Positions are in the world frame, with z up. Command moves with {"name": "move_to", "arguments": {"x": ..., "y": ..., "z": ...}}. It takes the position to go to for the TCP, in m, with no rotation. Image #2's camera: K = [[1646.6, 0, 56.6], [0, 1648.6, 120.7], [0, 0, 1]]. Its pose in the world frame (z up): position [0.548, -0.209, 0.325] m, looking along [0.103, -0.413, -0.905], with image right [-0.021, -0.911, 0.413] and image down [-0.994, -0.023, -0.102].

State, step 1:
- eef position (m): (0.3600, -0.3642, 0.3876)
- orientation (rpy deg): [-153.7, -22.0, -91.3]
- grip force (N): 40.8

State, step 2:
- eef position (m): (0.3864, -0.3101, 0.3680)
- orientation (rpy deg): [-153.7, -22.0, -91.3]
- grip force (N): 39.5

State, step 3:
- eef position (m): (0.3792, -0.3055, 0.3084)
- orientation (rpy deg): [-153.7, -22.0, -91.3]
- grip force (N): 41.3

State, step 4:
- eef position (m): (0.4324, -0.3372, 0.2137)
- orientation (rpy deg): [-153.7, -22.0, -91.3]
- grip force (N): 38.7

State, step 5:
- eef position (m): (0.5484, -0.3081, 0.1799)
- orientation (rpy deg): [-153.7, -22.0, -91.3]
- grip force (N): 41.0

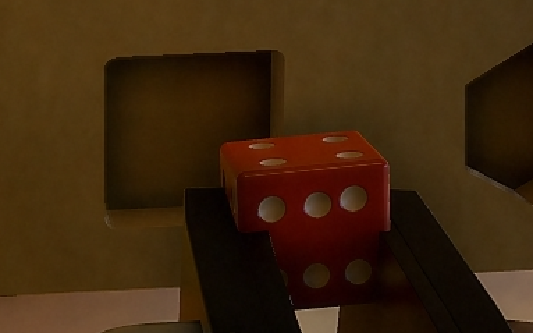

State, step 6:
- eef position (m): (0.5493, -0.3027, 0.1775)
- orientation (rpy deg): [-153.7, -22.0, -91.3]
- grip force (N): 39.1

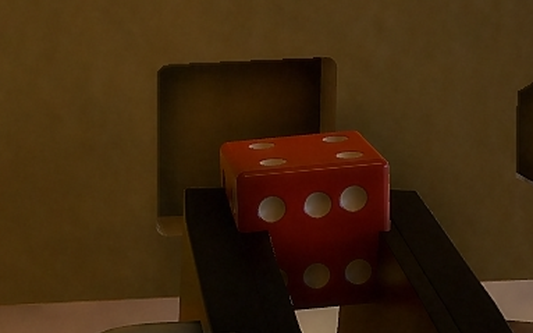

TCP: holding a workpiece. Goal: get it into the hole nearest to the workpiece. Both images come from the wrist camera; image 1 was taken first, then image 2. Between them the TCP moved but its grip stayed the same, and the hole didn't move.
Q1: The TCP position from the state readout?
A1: (0.5493, -0.3027, 0.1775)
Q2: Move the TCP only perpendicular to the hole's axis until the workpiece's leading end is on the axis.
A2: {"name": "move_to", "arguments": {"x": 0.5514, "y": -0.3005, "z": 0.1773}}
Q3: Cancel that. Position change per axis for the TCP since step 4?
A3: (0.1169, 0.0345, -0.0362)
